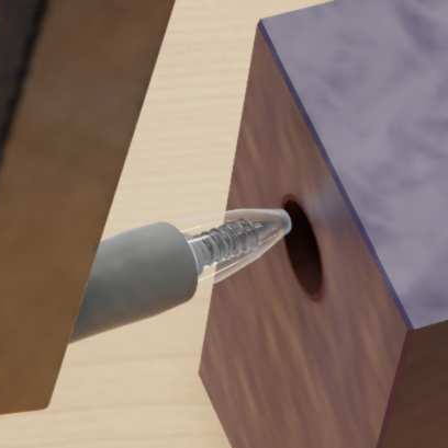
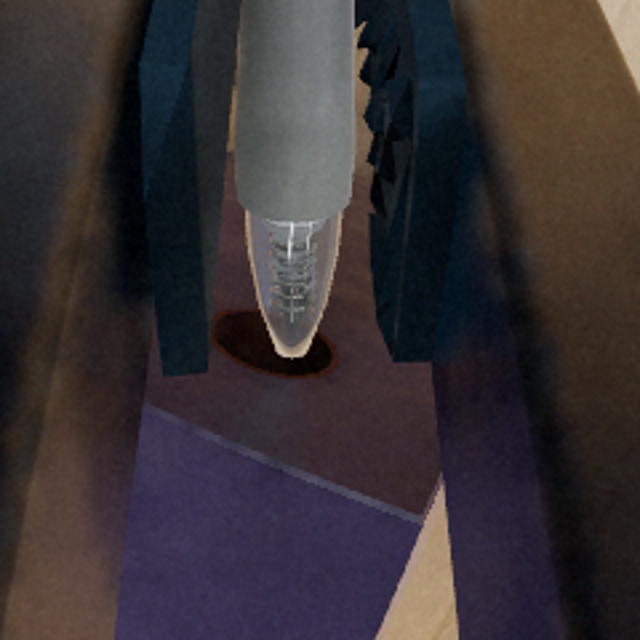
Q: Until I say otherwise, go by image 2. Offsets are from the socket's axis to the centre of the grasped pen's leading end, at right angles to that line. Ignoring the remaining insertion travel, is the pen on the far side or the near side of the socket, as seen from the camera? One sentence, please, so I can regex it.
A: It is on the near side.

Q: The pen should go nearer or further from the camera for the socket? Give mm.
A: Further, 3.7 mm.

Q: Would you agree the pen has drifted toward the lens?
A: Yes

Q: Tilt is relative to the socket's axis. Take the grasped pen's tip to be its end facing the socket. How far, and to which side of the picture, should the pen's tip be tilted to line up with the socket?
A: 13° to the left

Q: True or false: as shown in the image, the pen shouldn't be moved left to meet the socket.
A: False

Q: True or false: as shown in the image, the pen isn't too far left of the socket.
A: True

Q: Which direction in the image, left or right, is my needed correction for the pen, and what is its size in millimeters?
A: Left, 2.1 mm

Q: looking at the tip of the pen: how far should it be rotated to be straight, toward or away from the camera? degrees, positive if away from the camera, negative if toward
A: -8°
